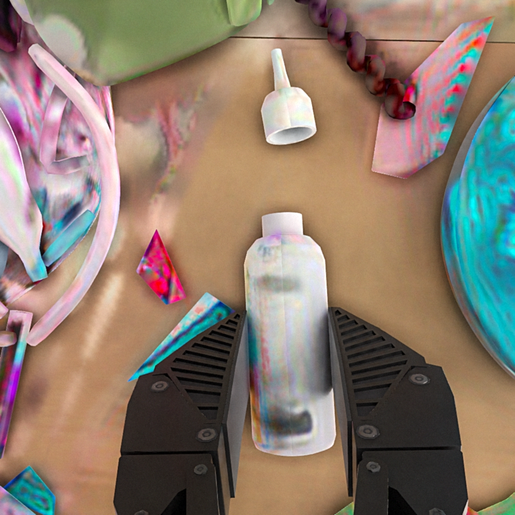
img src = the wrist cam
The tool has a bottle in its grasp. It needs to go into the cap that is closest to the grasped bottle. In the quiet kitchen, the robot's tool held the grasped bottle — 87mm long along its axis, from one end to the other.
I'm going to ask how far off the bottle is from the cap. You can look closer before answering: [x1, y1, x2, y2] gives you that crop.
[150, 60, 470, 380]
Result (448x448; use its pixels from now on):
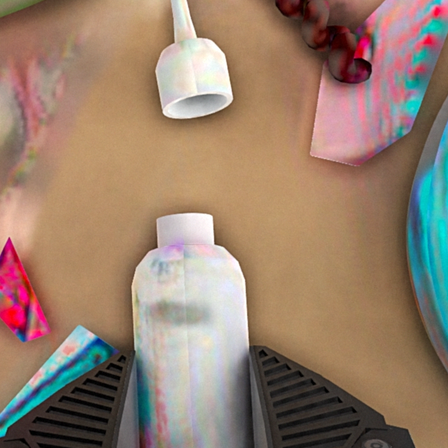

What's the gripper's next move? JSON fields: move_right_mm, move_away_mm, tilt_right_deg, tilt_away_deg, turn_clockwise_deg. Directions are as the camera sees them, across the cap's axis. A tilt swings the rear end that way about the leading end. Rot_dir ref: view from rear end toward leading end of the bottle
{"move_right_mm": 9.2, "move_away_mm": -1.3, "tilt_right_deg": 7, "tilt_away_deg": 0, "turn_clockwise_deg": 0}

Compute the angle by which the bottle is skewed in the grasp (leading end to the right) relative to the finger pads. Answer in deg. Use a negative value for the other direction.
-1
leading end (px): [184, 218]
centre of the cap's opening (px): [197, 105]
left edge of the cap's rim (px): [168, 111]
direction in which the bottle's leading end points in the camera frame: [-0.05, -0.99, 0.10]
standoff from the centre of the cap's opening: 30.5 mm
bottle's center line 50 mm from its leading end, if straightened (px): [216, 398]
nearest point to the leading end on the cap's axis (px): [217, 211]
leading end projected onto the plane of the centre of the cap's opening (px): [165, 113]
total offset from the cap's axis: 9.3 mm
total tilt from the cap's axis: 7°
